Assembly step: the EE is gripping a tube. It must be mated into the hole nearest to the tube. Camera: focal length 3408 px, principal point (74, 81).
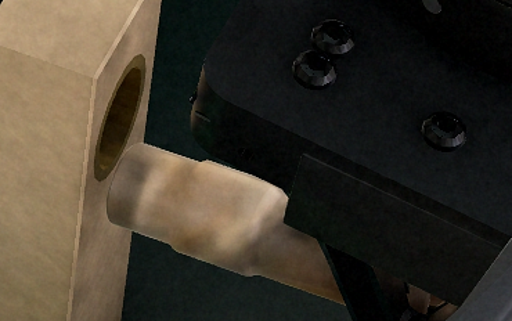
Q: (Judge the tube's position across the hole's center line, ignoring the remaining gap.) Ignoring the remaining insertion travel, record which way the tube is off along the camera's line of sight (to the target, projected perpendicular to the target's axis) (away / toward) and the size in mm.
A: Toward, 9 mm
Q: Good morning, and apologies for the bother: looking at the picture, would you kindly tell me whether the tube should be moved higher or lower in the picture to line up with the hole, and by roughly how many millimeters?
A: Higher, by 10 mm
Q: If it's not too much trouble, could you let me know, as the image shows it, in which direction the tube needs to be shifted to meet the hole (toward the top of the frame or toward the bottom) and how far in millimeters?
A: Toward the top of the frame, 10 mm
